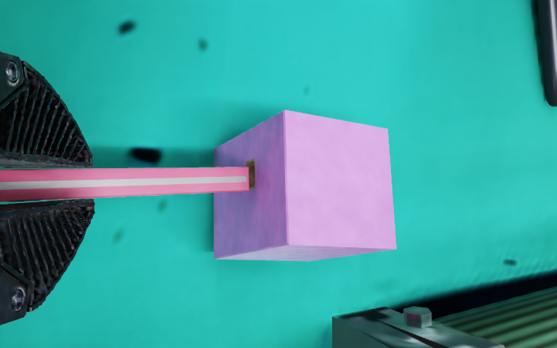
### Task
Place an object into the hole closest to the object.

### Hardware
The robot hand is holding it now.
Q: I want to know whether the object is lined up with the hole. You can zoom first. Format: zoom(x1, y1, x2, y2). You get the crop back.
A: zoom(170, 110, 290, 230)
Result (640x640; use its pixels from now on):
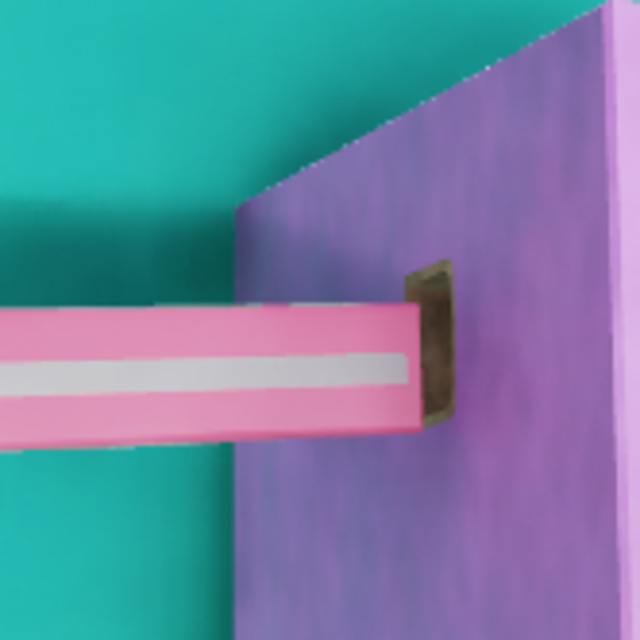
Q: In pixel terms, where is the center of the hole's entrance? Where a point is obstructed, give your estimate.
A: (429, 345)
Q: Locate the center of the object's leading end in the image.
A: (402, 368)
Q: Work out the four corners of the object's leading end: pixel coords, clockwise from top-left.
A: (377, 305), (423, 302), (427, 433), (381, 433)
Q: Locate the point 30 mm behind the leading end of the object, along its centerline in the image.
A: (83, 377)
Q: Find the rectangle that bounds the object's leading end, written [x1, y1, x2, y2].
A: [377, 302, 427, 433]
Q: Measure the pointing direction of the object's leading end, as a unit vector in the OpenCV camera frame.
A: [0.75, -0.02, 0.66]
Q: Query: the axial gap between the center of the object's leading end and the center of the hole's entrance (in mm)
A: 4.9 mm
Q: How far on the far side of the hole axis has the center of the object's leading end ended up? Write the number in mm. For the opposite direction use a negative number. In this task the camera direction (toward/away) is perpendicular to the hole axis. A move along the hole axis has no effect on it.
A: -4.8
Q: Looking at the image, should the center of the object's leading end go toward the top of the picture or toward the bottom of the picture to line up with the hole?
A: up
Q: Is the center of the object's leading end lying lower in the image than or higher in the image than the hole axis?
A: lower
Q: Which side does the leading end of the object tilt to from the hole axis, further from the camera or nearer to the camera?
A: further
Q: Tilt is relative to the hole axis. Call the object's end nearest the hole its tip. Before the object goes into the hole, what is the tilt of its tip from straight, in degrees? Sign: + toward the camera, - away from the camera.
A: -10.1°
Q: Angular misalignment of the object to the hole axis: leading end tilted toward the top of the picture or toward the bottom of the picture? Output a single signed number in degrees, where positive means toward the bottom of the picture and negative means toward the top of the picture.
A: -6.0
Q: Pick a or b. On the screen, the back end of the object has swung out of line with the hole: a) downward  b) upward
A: a
